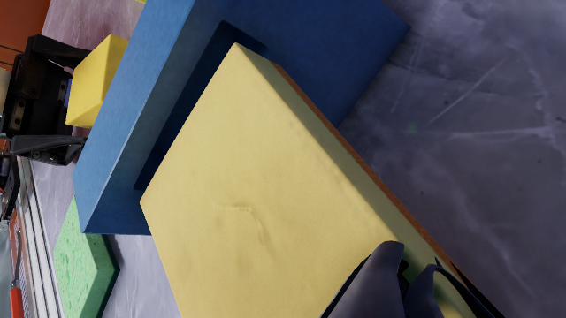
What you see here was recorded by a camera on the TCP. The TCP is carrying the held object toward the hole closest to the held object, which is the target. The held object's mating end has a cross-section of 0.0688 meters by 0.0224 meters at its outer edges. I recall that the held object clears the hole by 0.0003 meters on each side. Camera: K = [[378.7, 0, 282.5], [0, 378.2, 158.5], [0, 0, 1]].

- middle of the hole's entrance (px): [200, 120]
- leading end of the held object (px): [206, 134]
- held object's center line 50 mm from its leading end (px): [273, 251]
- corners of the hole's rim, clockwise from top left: [219, 19], [275, 47], [187, 195], [131, 189]
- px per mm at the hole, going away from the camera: 2.2
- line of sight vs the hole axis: 39°
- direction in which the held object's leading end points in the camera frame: [-0.48, -0.67, 0.57]
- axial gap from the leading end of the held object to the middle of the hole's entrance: 6 mm
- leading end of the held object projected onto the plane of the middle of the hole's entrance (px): [201, 125]
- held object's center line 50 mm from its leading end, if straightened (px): [269, 245]
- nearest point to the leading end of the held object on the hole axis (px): [206, 129]
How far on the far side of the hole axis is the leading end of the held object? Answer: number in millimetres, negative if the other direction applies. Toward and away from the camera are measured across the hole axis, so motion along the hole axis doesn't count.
2
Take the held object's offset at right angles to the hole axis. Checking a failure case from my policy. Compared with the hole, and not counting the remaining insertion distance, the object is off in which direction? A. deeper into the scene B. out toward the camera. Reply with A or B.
A
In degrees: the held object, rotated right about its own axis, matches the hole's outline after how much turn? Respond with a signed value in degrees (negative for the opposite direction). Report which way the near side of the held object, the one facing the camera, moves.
0
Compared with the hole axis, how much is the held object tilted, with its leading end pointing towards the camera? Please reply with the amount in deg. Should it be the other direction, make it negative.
5
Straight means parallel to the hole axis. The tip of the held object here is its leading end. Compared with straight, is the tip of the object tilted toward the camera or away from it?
The tip is tilted 5° toward the camera.
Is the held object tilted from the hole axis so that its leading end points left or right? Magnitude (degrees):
0°
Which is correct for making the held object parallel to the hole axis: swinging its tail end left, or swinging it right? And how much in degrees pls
0°
